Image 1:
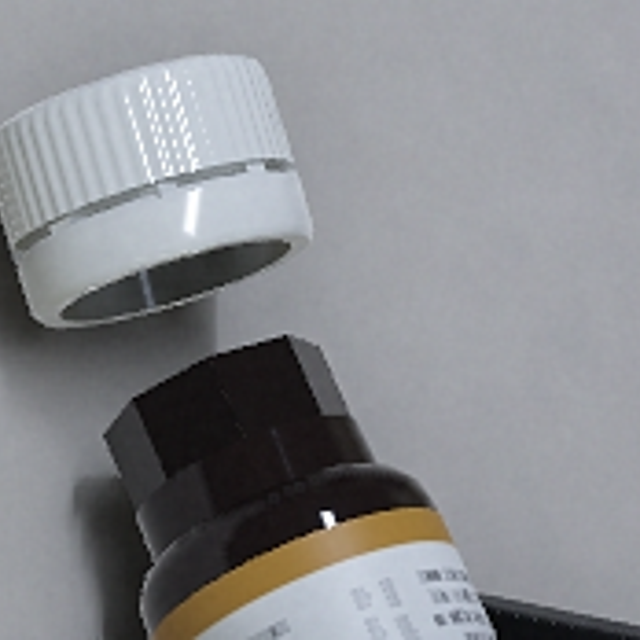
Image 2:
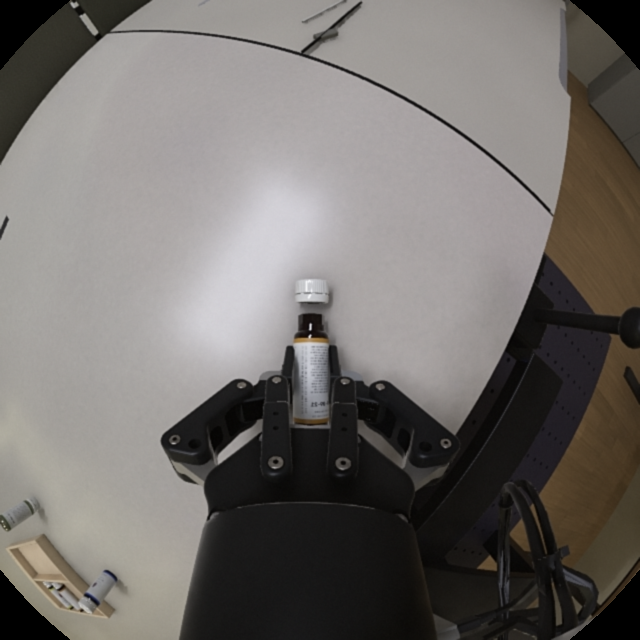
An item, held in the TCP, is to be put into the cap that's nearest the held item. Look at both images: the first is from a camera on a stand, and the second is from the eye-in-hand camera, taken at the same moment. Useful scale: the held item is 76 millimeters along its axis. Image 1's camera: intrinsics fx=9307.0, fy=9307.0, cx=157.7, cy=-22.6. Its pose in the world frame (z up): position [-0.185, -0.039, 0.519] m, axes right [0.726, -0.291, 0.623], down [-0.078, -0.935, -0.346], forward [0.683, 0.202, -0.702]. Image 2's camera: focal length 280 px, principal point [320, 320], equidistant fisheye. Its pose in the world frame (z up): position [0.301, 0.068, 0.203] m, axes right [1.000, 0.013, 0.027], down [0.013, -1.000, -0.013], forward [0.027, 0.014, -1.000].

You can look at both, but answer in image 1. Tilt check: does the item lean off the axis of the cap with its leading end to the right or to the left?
left
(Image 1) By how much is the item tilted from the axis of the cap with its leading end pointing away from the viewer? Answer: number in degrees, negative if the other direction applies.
6
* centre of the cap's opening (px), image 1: [175, 280]
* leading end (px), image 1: [211, 389]
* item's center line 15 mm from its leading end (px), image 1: [288, 564]
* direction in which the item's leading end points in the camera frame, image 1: [-0.39, -0.87, 0.31]
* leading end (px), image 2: [311, 315]
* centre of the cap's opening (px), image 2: [311, 302]
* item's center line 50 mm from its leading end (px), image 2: [311, 389]
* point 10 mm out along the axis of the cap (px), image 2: [311, 317]
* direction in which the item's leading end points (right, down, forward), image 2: [0.00, -0.99, 0.17]
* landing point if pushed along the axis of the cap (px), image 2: [311, 302]
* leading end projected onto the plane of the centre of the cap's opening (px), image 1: [176, 279]
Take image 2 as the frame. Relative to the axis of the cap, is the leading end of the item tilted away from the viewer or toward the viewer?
away
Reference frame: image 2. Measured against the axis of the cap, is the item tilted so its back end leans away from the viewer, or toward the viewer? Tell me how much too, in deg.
toward, 9 deg
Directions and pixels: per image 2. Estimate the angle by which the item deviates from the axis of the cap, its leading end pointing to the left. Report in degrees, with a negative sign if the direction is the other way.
0
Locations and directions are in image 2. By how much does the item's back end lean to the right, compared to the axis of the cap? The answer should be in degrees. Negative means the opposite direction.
0
